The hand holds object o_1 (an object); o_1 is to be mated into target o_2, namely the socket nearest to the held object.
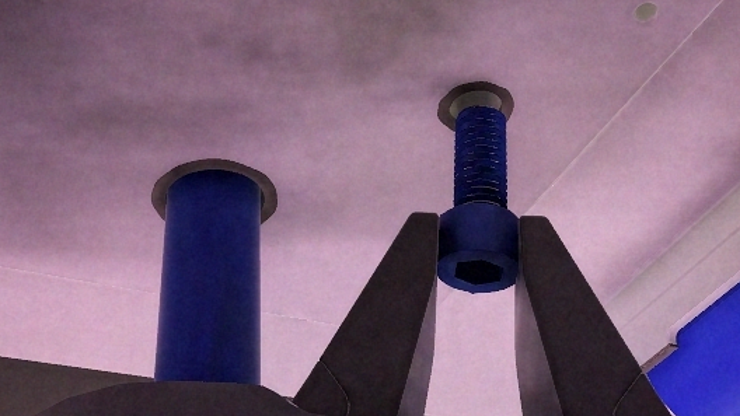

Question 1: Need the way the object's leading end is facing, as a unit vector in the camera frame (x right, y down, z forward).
[0.06, -0.79, 0.61]
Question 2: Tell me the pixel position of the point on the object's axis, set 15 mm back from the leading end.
[478, 195]
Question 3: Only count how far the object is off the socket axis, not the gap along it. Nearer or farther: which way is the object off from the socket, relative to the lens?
Nearer
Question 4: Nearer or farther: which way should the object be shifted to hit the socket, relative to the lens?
Farther
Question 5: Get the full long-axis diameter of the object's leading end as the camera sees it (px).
51
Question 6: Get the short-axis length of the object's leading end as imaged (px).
32
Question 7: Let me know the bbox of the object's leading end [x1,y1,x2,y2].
[455, 102, 506, 134]
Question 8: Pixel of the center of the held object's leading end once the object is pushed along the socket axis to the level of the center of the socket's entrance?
[477, 101]
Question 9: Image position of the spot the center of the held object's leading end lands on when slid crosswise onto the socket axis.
[479, 126]
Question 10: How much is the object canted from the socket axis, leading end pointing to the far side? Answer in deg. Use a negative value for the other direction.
-2
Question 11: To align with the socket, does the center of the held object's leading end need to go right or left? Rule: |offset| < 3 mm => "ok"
ok
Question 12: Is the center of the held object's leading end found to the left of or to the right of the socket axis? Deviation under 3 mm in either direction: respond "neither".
neither
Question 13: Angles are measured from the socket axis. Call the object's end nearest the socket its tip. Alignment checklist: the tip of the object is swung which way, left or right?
right
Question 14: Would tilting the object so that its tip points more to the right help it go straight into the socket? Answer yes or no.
no
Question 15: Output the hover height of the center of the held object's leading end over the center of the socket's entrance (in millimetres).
4
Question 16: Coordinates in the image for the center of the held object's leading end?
[480, 119]
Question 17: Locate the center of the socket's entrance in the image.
[475, 108]
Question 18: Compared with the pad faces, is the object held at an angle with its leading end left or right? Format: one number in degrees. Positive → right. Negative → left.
1
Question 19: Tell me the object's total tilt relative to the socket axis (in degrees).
10
